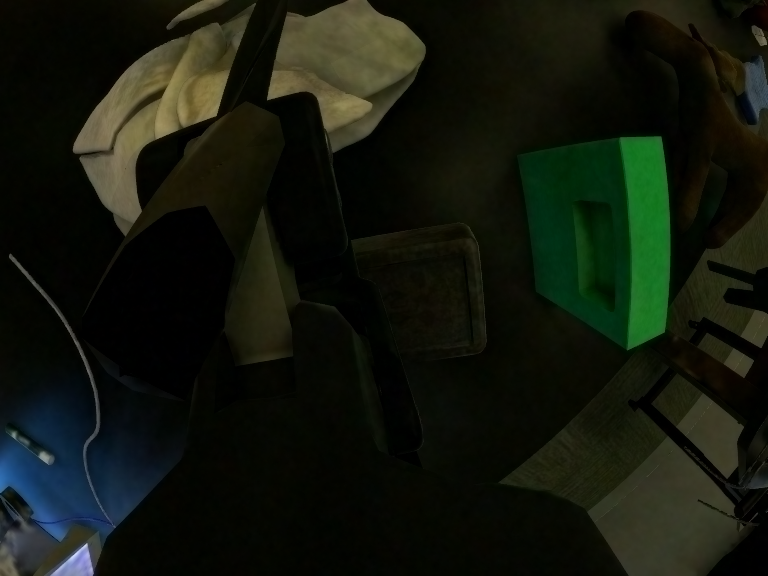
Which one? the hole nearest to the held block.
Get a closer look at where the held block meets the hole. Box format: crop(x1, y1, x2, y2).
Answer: crop(320, 40, 760, 480)
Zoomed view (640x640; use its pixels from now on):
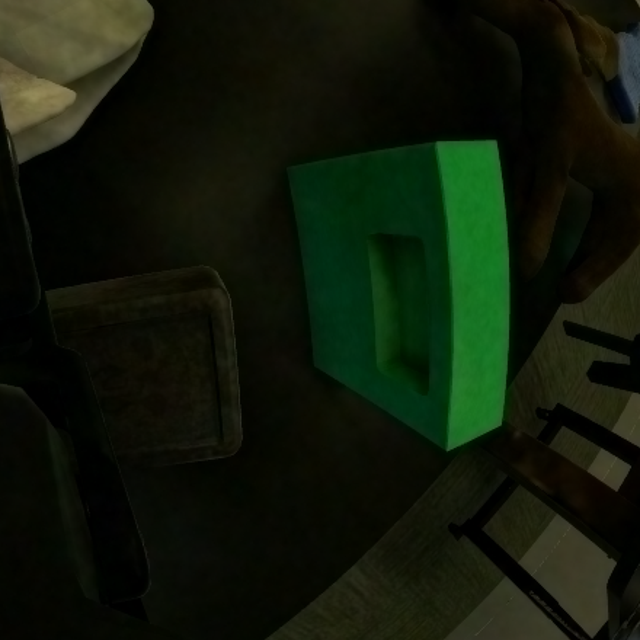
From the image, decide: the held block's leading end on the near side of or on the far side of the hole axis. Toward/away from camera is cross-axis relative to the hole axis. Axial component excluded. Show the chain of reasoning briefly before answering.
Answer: Leading end at (233, 356), hole at (399, 311)
Gap along the axis ≈ 66.4 mm
Pushed straight in, it lands at (408, 309)
Its miss has a component of 9.7 px to the near side
Scale that way ≈ 1.67 px/mm
Offset = 9.7 / 1.67 = 5.8 mm
So: Near side
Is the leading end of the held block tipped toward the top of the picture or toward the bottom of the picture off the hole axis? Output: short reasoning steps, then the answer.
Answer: Leading end at (233, 356)
30 mm back along its center line: (132, 371)
If it were straight, that would be at (134, 381)
The difference has a component of 11.0 px toward the top of the picture
At about 3.46 px/mm, that's 11.0 / 3.46 = 3.2 mm
Its rear end leans asin(3.2 / 30) = 6° that way, so its leading end points toward the bottom of the picture
So: Down
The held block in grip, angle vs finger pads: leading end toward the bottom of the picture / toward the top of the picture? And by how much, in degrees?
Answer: Up, 1°
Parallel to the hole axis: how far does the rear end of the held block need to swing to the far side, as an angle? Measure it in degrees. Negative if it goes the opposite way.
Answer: -10
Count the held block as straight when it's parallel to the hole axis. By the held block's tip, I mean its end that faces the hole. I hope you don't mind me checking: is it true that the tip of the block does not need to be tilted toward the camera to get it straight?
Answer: Yes
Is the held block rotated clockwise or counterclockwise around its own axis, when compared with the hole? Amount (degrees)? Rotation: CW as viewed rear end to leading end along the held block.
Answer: Clockwise, 5°
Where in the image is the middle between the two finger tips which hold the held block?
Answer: (22, 374)
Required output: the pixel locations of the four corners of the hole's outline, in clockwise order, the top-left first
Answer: (365, 231), (423, 236), (428, 398), (376, 370)
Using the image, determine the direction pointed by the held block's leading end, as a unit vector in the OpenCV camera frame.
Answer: [0.97, -0.14, -0.18]
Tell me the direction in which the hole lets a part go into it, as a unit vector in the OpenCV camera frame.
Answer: [0.97, -0.24, 0.00]
